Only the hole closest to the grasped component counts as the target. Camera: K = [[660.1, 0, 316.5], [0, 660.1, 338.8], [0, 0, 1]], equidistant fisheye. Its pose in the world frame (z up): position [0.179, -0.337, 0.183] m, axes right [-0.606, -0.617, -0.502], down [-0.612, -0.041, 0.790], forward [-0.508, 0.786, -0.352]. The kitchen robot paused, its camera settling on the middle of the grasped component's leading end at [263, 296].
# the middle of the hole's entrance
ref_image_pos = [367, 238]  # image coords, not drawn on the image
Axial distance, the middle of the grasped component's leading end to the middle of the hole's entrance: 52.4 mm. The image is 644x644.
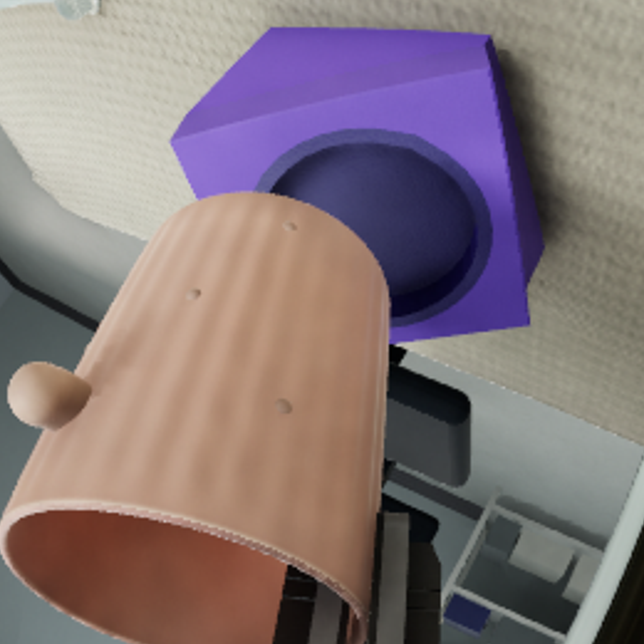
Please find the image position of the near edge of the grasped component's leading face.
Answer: [276, 191]

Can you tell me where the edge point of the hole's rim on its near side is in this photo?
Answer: [390, 142]

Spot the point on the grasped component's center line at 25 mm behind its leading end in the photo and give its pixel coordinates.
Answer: [245, 357]

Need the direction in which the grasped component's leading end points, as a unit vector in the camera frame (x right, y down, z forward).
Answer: [0.13, -0.69, 0.71]

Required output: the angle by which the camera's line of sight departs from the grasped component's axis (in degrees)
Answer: 42

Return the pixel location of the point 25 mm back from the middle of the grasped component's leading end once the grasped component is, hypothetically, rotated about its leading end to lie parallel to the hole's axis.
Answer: [246, 358]

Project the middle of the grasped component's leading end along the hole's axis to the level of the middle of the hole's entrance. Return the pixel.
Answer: [290, 200]

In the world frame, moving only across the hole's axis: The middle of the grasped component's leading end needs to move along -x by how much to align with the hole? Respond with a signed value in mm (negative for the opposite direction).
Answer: +28.5

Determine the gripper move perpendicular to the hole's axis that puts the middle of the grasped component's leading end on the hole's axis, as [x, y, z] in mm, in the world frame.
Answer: [-28.5, -11.7, -6.8]

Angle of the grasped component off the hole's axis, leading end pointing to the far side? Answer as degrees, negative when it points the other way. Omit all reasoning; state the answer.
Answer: +1

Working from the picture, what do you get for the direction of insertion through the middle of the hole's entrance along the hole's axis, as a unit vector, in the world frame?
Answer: [0.00, 0.51, -0.86]

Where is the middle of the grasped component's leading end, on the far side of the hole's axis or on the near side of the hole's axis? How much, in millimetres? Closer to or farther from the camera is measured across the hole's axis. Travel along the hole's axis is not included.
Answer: 10.2 mm to the near side

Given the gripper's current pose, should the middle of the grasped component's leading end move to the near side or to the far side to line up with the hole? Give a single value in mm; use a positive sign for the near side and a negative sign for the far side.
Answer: -10.2

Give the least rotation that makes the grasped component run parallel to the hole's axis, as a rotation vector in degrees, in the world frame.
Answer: [0, -1, 0]

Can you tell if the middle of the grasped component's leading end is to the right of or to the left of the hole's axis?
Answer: Left

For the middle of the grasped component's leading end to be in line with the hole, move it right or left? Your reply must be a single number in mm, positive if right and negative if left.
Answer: +29.9

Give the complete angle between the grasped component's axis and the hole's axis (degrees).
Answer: 1
